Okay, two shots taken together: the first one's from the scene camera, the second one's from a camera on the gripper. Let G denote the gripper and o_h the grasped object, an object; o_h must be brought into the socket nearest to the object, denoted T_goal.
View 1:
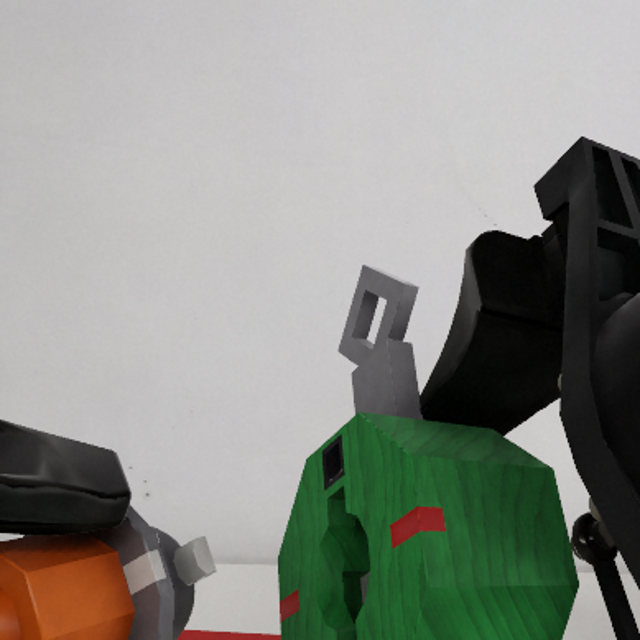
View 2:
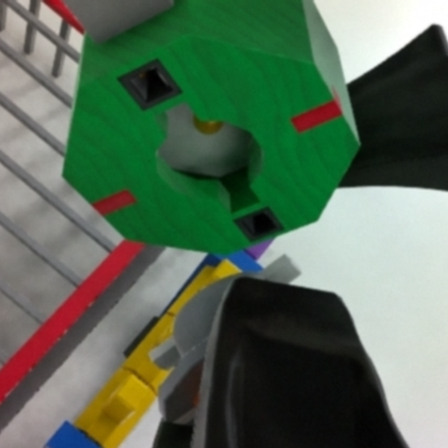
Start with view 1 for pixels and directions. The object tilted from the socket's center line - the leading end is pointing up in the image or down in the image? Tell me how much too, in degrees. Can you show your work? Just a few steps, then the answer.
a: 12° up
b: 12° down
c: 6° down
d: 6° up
Leading end at [156, 585]
20 mm back along its center line: [58, 614]
If it were straight, that would be at [39, 588]
The difference has a component of 25.9 px down in the image
At about 6.11 px/mm, that's 25.9 / 6.11 = 4.2 mm
Its back end leans asin(4.2 / 20) = 12° that way, so its leading end points up in the image
=> a

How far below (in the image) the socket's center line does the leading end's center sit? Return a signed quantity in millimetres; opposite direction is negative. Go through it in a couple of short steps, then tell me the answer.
Leading end at [156, 585], socket at [342, 570]
Gap along the axis ≈ 39.8 mm
Pushed straight in, it lands at [342, 581]
Its miss has a component of 10.7 px down in the image
Scale that way ≈ 4.7 px/mm
Offset = 10.7 / 4.7 = 2.3 mm
=> 2.3

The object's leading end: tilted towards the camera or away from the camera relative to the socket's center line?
away
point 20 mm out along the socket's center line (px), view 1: [255, 572]
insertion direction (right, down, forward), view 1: [0.77, 0.18, 0.61]
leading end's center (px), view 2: [219, 303]
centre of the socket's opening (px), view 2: [209, 161]
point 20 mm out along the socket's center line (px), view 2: [212, 224]
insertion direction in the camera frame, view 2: [-0.06, -0.76, 0.65]
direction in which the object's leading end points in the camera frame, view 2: [-0.47, -0.75, 0.47]
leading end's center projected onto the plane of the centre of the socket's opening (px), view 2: [213, 168]

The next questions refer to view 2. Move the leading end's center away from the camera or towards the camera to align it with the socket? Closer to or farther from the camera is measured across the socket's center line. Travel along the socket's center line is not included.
towards

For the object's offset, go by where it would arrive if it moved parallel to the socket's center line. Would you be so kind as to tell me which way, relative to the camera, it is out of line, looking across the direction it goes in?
Away from the camera
